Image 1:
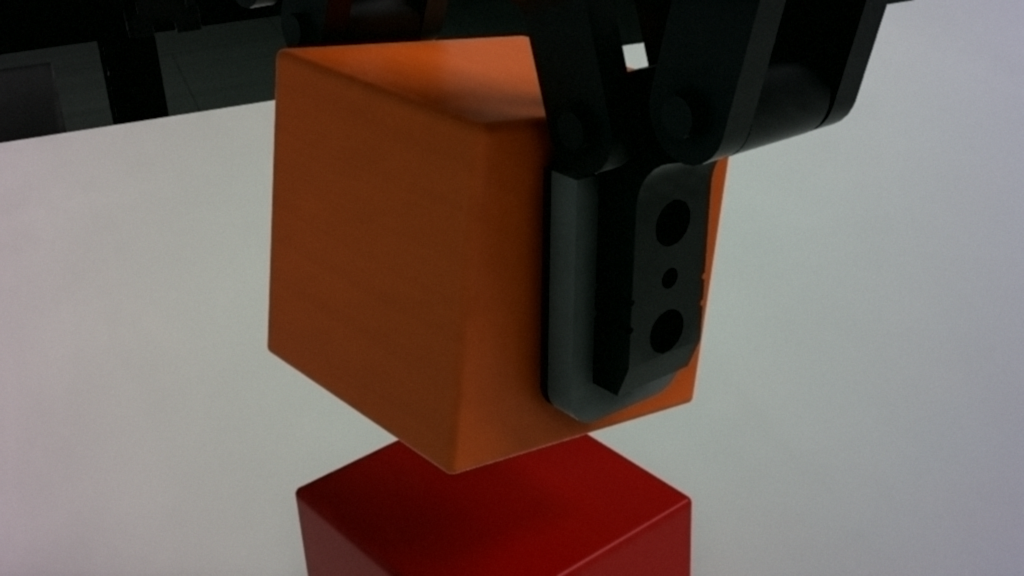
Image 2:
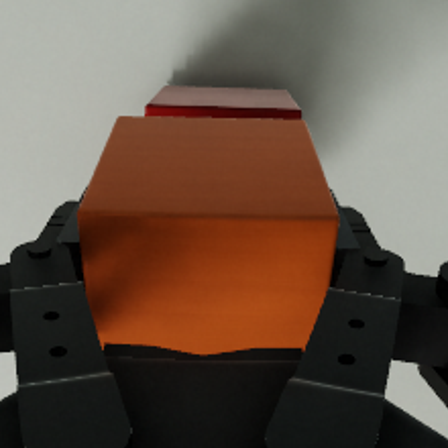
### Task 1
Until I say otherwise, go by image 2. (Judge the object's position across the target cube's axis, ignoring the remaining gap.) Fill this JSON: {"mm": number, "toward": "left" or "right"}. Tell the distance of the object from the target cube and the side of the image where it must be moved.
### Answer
{"mm": 3, "toward": "right"}
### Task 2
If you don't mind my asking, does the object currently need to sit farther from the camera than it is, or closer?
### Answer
farther
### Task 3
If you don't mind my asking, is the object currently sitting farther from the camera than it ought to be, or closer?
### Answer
closer
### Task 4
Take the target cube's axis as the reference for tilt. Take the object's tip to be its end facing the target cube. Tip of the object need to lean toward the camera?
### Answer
No
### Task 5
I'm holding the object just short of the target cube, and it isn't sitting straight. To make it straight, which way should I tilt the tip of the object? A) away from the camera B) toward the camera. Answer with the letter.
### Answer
A
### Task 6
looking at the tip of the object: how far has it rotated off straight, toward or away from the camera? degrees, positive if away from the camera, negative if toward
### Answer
-11°
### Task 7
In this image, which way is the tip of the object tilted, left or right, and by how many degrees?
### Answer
Left, 2 degrees
